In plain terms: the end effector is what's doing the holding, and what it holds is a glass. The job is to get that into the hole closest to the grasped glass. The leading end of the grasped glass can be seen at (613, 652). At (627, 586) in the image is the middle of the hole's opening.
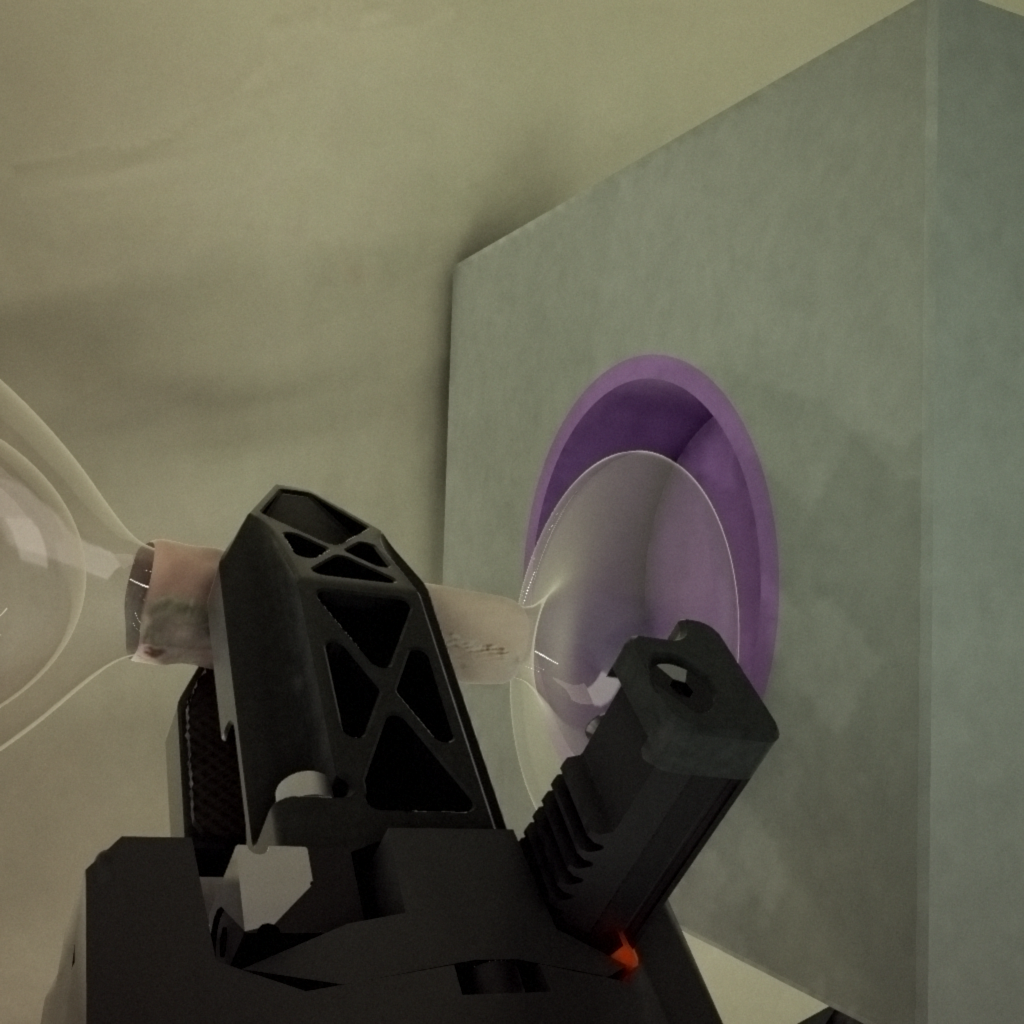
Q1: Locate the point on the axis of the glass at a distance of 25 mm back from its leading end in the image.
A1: (479, 638)

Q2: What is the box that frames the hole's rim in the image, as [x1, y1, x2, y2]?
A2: [532, 379, 760, 798]

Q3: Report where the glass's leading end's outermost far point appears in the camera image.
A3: (521, 646)

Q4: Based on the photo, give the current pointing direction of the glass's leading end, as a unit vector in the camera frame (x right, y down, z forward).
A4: [0.89, 0.15, 0.43]

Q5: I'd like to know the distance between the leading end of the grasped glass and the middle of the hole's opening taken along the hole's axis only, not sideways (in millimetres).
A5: 4.8

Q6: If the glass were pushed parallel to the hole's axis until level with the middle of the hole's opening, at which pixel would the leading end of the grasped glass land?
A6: (637, 652)

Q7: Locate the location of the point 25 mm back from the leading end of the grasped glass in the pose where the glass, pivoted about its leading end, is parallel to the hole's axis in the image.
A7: (479, 653)

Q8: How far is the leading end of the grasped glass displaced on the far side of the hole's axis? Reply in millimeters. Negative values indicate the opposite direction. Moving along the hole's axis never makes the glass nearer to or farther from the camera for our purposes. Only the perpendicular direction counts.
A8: -3.2

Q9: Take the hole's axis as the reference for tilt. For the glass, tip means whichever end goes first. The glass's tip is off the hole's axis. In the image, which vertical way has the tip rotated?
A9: Down
